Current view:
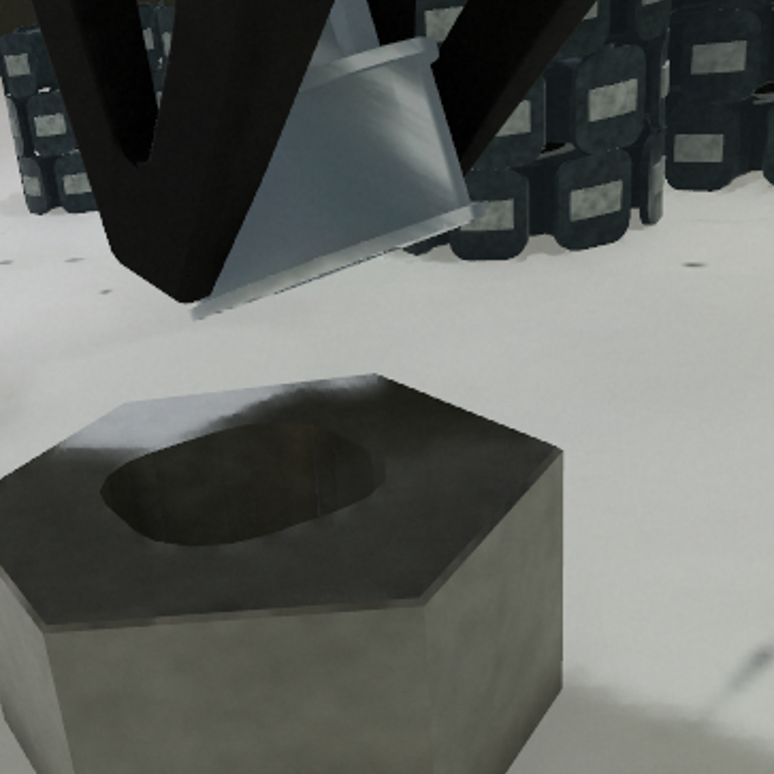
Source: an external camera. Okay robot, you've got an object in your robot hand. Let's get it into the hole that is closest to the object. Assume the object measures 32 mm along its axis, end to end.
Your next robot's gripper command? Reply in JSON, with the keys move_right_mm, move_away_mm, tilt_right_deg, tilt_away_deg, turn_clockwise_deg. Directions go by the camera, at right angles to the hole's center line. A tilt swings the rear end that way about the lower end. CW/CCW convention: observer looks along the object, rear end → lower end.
{"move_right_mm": -13.8, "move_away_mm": 1.6, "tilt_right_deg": 12, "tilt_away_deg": -16, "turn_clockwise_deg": 0}
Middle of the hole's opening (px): (238, 478)
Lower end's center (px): (333, 273)
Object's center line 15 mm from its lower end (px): (293, 144)
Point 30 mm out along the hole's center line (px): (207, 243)
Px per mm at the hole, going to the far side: 3.2
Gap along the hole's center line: 24.8 mm
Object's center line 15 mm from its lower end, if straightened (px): (322, 136)
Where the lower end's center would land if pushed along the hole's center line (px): (350, 470)
